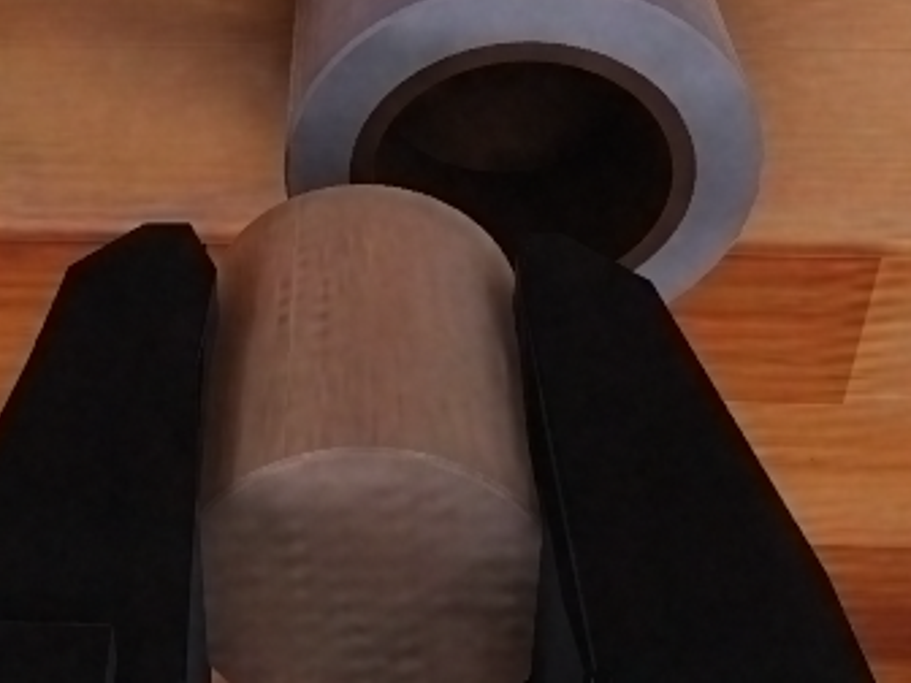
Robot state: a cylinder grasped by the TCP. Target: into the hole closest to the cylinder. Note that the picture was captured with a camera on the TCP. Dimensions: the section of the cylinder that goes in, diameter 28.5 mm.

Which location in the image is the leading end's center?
(363, 308)
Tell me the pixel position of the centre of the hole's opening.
(520, 180)
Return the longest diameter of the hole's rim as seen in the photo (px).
301
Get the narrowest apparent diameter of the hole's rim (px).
226
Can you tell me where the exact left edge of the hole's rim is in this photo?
(371, 188)
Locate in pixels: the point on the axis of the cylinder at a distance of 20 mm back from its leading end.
(365, 479)
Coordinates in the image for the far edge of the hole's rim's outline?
(524, 288)
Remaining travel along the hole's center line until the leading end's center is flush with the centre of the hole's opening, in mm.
17.2 mm
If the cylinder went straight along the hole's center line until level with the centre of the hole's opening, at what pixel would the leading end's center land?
(363, 180)
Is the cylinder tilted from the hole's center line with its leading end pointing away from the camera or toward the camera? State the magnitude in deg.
7 degrees away
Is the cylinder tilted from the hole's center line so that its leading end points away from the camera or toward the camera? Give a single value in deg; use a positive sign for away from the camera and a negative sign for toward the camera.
7
